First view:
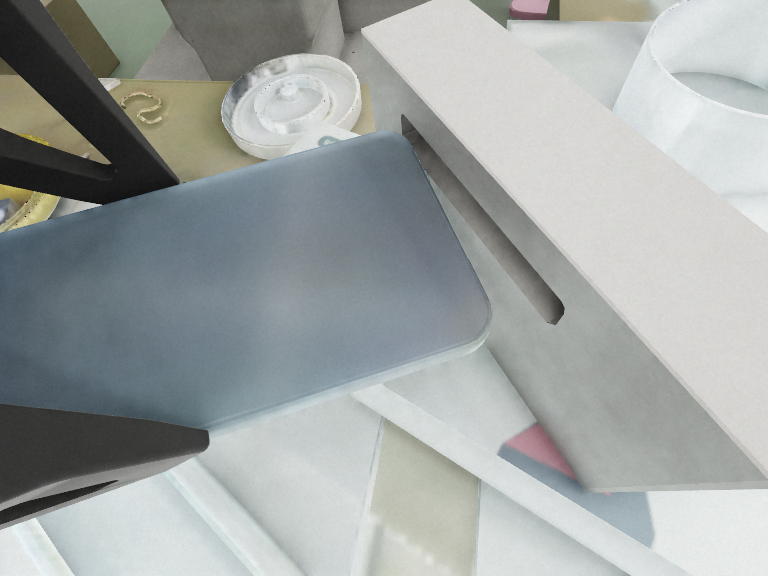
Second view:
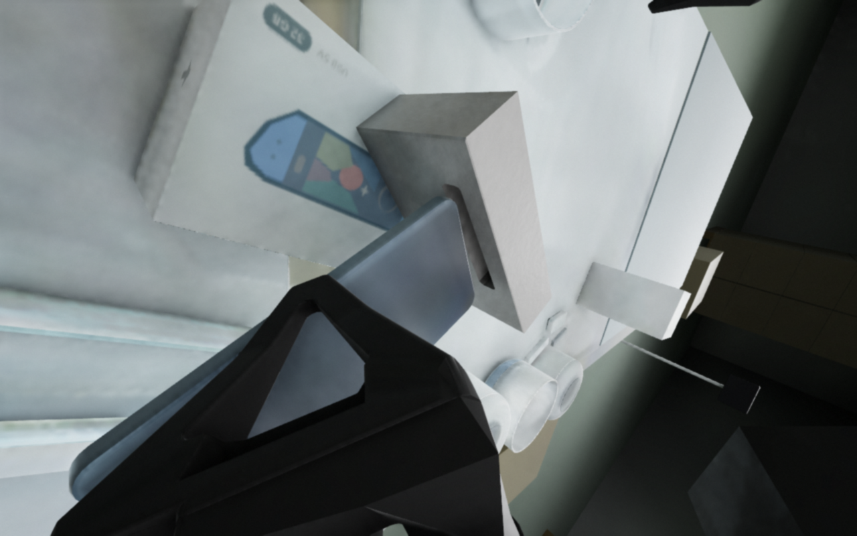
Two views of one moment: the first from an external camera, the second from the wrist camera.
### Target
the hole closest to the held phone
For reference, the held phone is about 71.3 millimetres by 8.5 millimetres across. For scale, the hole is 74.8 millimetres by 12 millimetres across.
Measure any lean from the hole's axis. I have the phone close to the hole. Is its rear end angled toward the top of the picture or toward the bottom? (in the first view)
Top
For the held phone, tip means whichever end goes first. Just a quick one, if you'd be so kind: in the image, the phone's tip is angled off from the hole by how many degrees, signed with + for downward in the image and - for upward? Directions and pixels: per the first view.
+9°
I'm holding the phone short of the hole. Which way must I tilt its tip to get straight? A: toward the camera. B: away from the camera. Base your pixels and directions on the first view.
B
